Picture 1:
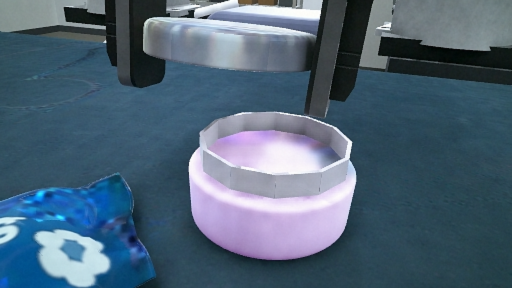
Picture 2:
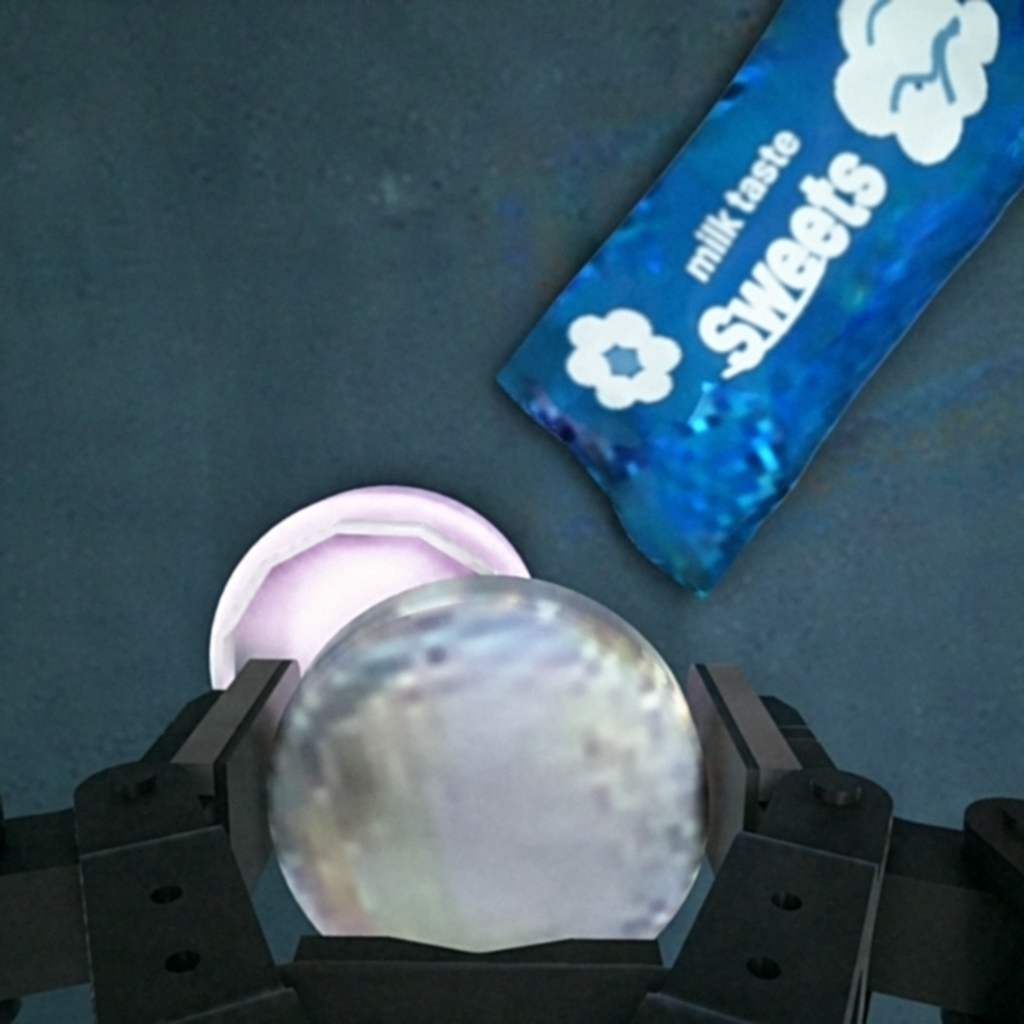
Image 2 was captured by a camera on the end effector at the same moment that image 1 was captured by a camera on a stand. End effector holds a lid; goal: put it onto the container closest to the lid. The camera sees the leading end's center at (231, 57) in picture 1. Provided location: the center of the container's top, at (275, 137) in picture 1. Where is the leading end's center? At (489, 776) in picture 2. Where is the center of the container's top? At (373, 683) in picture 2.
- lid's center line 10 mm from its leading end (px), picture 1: (234, 28)
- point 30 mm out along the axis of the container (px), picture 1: (282, 51)
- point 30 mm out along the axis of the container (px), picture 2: (349, 747)
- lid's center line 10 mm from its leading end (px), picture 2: (488, 813)
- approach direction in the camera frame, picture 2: [-0.03, -0.12, 0.99]
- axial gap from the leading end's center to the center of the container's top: 25.1 mm
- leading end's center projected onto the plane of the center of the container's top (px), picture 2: (488, 719)
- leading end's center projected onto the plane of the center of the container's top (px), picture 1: (230, 123)

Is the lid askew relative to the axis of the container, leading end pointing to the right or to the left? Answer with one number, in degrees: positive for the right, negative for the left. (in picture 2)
1

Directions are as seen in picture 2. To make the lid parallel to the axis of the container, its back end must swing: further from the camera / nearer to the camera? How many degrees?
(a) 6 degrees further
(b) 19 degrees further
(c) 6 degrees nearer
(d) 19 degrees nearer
c

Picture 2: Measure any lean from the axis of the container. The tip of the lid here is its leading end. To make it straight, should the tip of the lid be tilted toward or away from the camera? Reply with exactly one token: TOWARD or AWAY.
AWAY

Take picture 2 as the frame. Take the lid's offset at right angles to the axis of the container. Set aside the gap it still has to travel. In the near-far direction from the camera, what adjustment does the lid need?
Move it nearer the camera.

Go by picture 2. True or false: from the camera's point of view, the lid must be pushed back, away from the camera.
False
